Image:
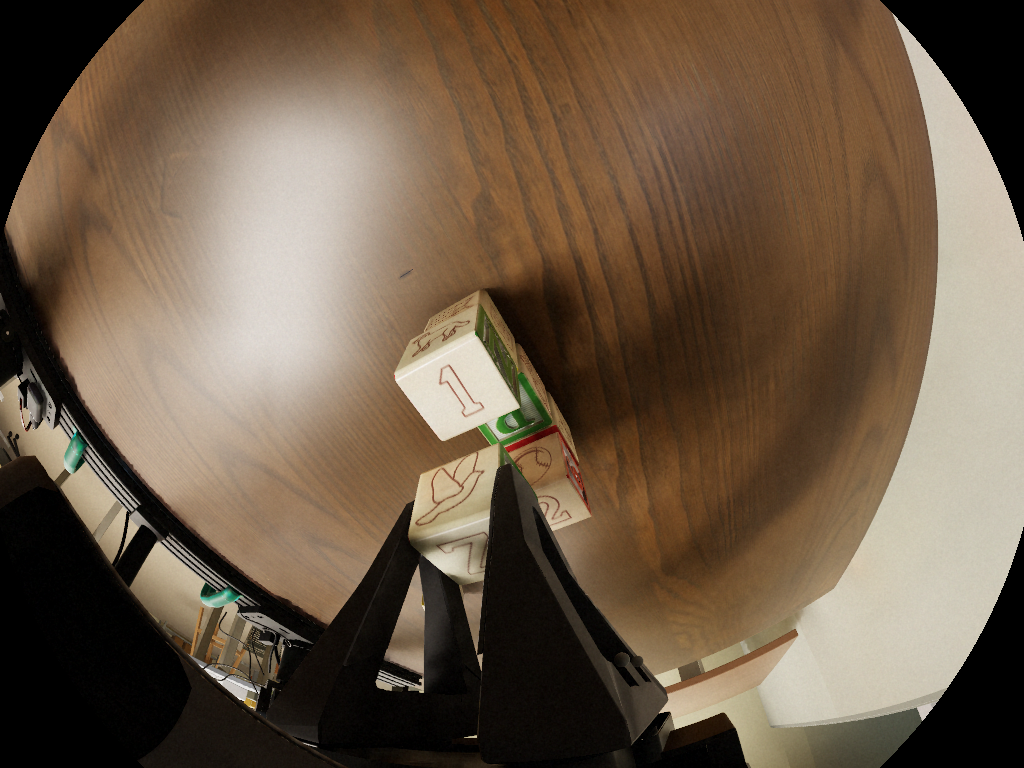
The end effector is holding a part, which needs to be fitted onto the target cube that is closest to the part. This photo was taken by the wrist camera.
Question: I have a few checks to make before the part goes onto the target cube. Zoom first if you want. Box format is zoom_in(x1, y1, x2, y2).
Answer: zoom_in(320, 340, 580, 600)
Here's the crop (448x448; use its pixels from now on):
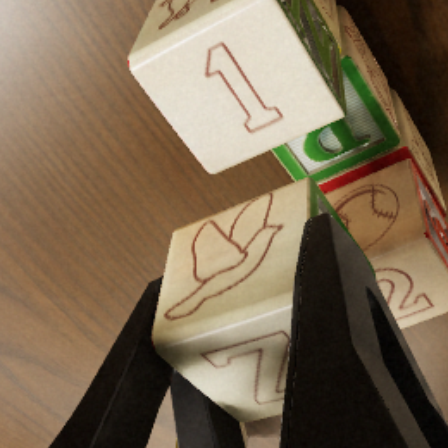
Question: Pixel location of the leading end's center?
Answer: (277, 248)
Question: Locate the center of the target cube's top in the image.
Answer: (323, 127)
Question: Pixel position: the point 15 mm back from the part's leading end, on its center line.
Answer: (275, 306)
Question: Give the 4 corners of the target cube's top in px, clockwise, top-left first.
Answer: (237, 109), (350, 52), (405, 144), (300, 192)
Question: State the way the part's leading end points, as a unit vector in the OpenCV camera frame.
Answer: [-0.04, -0.50, 0.87]
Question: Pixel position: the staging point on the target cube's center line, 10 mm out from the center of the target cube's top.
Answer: (325, 152)
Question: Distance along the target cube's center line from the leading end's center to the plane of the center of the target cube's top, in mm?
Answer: 37.3 mm
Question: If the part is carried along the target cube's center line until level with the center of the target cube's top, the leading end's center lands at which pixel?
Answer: (280, 140)
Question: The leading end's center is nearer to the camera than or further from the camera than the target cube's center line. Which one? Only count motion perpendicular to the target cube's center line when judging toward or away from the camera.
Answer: Further
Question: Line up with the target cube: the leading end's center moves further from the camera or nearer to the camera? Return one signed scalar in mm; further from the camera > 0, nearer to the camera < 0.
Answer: -3.6
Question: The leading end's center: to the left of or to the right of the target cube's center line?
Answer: Left
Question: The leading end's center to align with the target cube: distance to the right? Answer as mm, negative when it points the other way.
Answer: +10.7
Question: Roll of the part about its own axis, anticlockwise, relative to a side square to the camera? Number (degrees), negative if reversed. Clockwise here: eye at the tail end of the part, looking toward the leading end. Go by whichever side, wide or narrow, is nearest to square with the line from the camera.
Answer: +31.0
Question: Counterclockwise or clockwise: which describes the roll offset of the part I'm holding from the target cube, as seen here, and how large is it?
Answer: Clockwise, 2.2°.
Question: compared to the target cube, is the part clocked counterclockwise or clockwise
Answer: clockwise
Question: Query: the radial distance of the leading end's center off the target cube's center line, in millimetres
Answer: 11.2 mm
